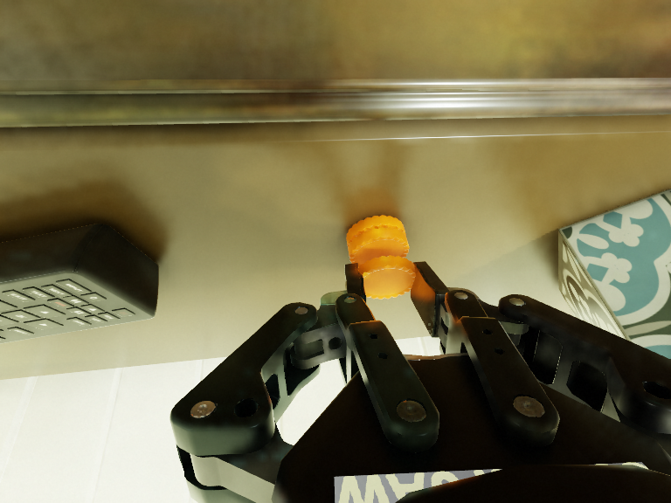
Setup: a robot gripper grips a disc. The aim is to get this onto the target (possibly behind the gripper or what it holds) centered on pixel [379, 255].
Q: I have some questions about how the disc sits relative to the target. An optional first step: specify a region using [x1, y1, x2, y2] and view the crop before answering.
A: [330, 210, 430, 310]
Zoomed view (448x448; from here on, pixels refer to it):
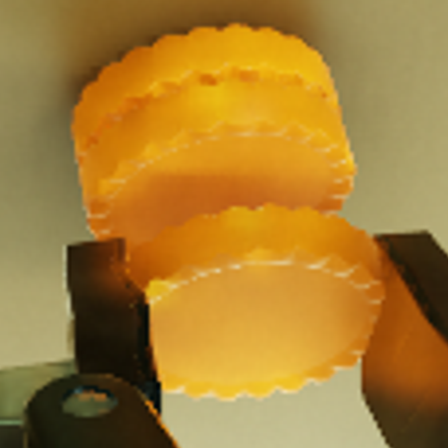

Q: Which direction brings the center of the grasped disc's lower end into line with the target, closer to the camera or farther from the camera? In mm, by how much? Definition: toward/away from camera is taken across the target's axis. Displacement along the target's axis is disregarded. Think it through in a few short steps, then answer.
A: Leading end at (244, 284), target at (221, 203)
Gap along the axis ≈ 9.5 mm
Pushed straight on, it lands at (228, 216)
Its miss has a component of 13.6 px farther from the camera
Scale that way ≈ 4.23 px/mm
Offset = 13.6 / 4.23 = 3.2 mm
Answer: 3.2 mm closer

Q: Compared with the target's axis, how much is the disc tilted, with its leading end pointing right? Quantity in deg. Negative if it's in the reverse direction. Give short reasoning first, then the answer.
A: Leading end at (244, 284)
10 mm back along its center line: (256, 357)
If it were straight, that would be at (262, 360)
The difference has a component of 5.1 px left
At about 8.95 px/mm, that's 5.1 / 8.95 = 0.6 mm
Its tail end leans asin(0.6 / 10) = 3° that way, so its leading end points right
Answer: 3

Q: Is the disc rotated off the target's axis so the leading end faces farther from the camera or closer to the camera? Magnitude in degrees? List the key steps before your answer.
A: If it were straight, the disc would be seen about 62° from end-on
It's seen about 57° from end-on
Its tail end leans 62 - 57 = 5° closer to the camera, so its leading end points farther from the camera
Answer: 5 degrees farther
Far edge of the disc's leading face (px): (259, 351)
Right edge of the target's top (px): (357, 172)
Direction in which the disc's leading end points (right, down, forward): [-0.04, -0.79, 0.61]
